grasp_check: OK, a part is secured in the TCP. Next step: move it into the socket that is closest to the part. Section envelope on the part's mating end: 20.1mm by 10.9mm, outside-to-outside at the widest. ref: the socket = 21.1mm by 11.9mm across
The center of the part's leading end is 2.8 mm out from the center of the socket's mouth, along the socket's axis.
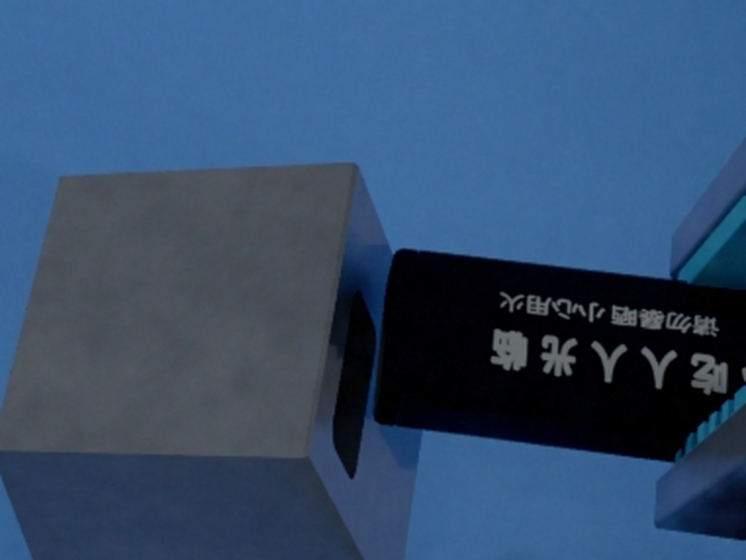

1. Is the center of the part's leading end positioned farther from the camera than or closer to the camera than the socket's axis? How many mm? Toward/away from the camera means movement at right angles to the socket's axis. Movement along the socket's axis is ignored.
1.8 mm farther
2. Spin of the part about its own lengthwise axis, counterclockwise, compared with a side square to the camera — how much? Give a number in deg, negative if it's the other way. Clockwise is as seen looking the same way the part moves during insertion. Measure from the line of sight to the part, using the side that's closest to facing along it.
-30
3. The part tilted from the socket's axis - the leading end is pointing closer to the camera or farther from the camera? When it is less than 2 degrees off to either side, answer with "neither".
closer
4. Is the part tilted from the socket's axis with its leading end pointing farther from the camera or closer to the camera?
closer
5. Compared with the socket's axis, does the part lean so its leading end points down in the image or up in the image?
up
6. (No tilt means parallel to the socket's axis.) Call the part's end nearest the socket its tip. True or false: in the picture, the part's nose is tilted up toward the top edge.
True
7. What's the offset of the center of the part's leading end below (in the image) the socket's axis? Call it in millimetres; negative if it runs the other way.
-5.9
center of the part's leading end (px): (383, 334)
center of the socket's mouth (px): (355, 384)
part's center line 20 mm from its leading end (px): (555, 356)
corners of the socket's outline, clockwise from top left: (356, 281), (378, 333), (353, 487), (329, 439)
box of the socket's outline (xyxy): [329, 281, 378, 487]
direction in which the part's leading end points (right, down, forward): [-0.98, -0.13, 0.14]
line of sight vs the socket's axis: 75 degrees
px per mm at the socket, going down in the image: 8.5
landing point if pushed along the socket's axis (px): (359, 334)
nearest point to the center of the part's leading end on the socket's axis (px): (378, 384)
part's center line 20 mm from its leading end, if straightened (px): (557, 333)
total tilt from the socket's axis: 19 degrees
